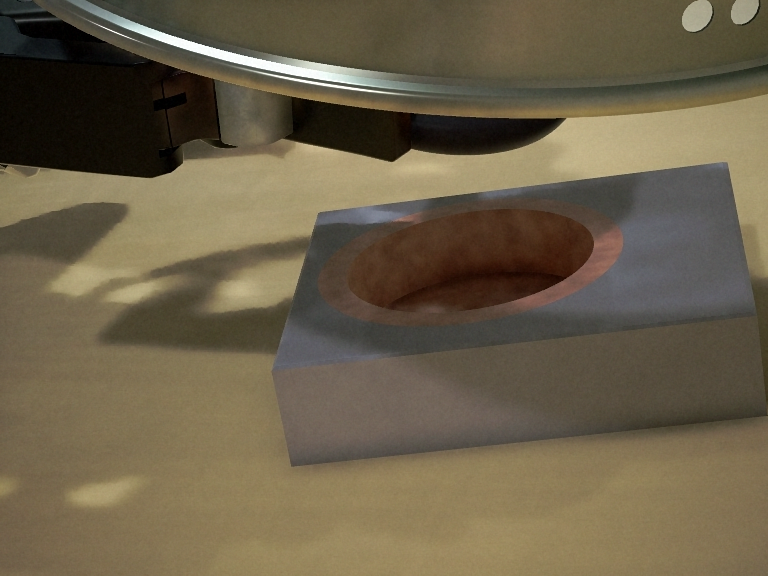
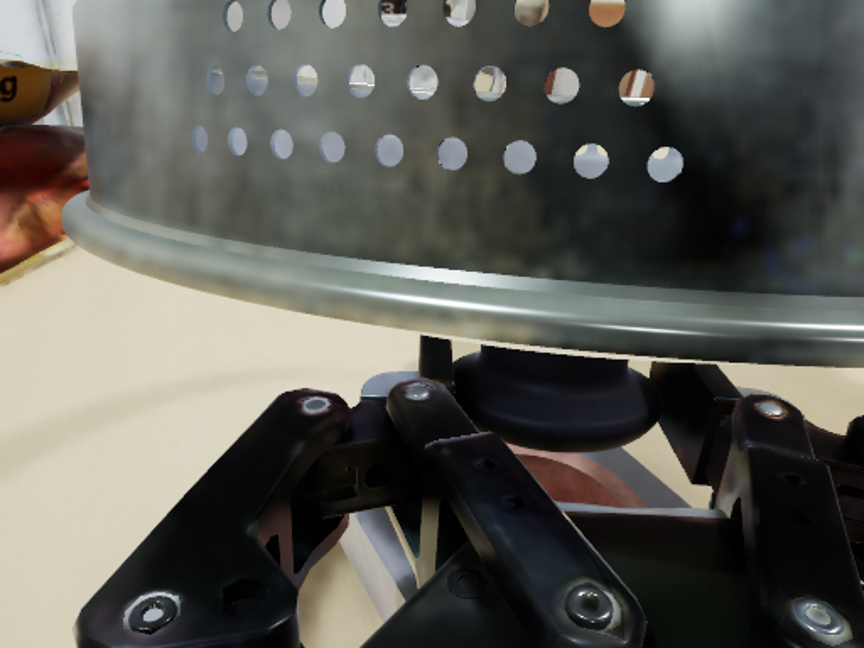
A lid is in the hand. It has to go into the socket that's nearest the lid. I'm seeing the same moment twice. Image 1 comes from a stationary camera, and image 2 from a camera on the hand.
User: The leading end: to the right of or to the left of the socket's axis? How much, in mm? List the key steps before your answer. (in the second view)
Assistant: Leading end at x=547, y=414, socket at x=530, y=523
Gap along the axis ≈ 36.6 mm
Pushed straight in, it lands at x=530, y=517
Its miss has a component of 1.3 px left
Scale that way ≈ 3.63 px/mm
Offset = 1.3 / 3.63 = 0.4 mm
=> 0.4 mm left
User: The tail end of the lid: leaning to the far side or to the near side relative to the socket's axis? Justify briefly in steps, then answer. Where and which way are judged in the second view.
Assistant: If it were straight, the lid would be seen about 53° from end-on
It's seen about 67° from end-on
Its tail end leans 67 - 53 = 14° to the far side, so its leading end points to the near side
=> Far side
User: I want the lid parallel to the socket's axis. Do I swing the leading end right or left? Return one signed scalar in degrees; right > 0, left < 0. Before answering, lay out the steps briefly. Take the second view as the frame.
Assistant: Leading end at x=547, y=414
50 mm back along its center line: x=566, y=216
If it were straight, that would be at x=577, y=230
The difference has a component of 13.4 px left
At about 4.52 px/mm, that's 13.4 / 4.52 = 3.0 mm
Its tail end leans asin(3.0 / 50) = 3° that way, so its leading end points right
=> -3
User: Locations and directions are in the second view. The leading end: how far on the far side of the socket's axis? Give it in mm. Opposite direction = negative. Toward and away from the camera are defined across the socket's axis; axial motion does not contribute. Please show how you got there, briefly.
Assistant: The second view: leading end at x=547, y=414, socket at x=530, y=523
The first view: leading end at x=453, y=111, socket at x=469, y=258
Let g be the gap along the axis, d the offset away from the second view's camera, and s the offset to the right in the second view
s ≈ -0.4 mm
In the second view it looks 27.2 mm out along the axis: 0.7 g + 0.72 d = 27.2
In the first view it looks 33.1 mm out along the axis: 0.92 g - 0.3 d - 0.25 s = 33.1
Solving: g = 36.6 mm, d = 2.2 mm
=> 2.2
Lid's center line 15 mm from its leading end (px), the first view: x=457, y=49
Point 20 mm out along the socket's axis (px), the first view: x=456, y=178
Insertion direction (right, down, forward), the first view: [0.16, 0.90, 0.39]
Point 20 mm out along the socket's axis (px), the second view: x=539, y=469
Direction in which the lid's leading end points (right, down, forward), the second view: [-0.04, 0.96, 0.28]
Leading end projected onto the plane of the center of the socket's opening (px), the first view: x=477, y=259
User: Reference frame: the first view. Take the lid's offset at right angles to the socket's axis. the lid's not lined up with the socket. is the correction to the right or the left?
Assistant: to the left
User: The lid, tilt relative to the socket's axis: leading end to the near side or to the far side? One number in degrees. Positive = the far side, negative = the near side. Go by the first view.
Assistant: 8
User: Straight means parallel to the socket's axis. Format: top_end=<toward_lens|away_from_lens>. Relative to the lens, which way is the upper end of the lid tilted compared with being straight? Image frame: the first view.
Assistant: top_end=toward_lens
